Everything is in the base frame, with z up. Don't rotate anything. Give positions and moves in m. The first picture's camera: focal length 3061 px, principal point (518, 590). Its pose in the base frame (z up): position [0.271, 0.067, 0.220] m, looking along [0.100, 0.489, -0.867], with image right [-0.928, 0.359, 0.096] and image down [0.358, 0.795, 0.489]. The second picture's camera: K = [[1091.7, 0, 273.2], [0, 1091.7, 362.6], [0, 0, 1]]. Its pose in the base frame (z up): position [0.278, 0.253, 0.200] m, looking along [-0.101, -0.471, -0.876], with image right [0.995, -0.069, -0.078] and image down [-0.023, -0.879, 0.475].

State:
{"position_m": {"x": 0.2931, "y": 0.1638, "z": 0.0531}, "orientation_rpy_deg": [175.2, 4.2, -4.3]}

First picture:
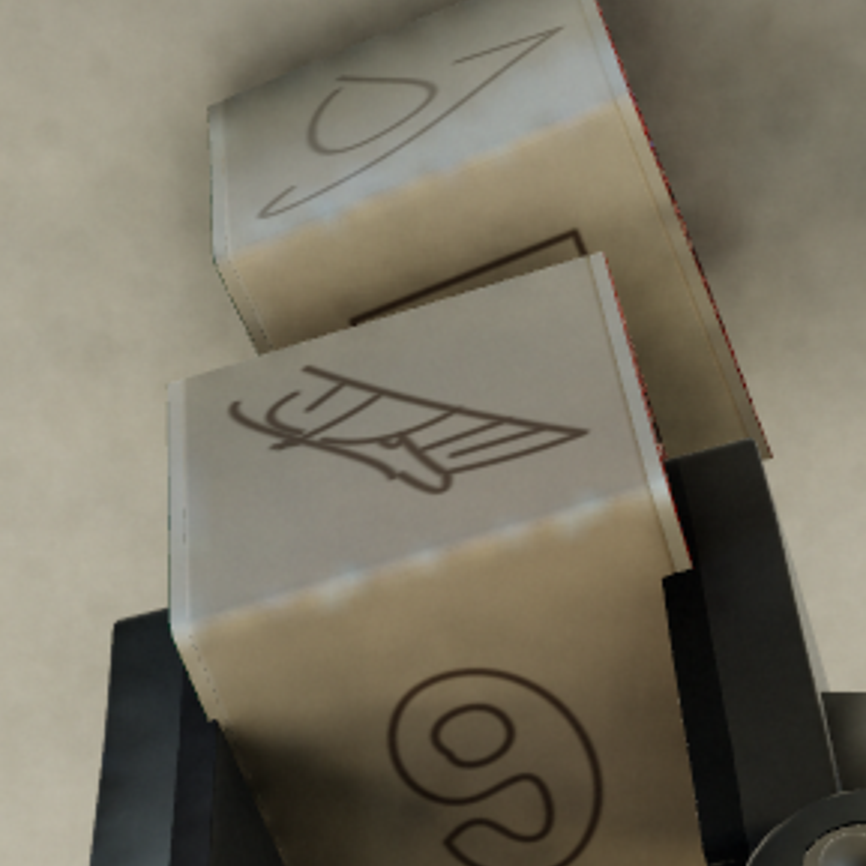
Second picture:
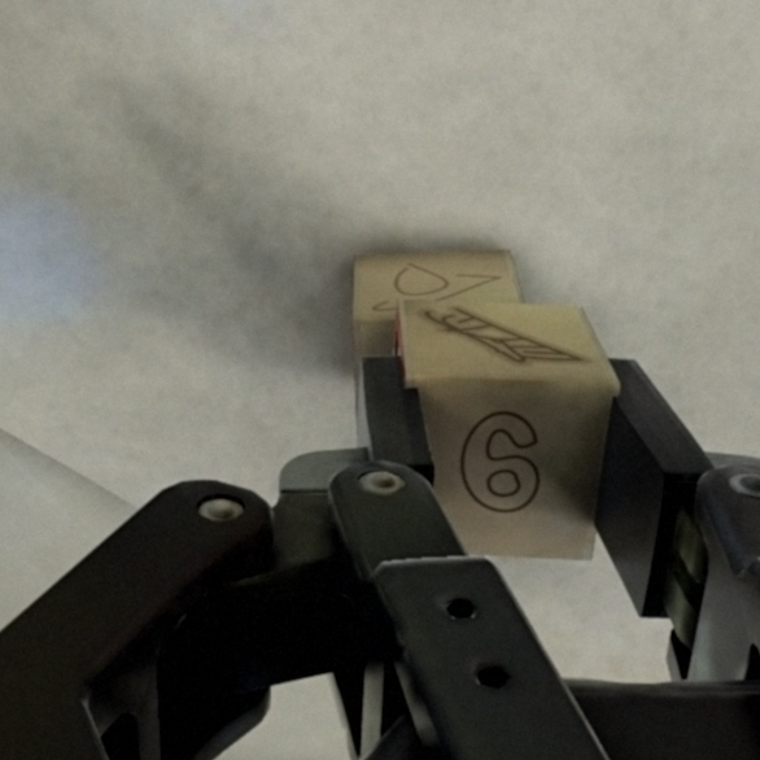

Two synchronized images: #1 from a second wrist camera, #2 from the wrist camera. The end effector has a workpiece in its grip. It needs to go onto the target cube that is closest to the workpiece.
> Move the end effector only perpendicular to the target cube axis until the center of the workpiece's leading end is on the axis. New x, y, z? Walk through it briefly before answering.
Now at {"x": 0.2931, "y": 0.1638, "z": 0.0531}
Move by {"x": -0.0064, "y": -0.0051, "z": 0.0000}
x: 0.2931 - 0.0064 = 0.2867
y: 0.1638 - 0.0051 = 0.1587
z: 0.0531 + 0.0000 = 0.0531
Final answer: {"x": 0.2867, "y": 0.1587, "z": 0.0531}
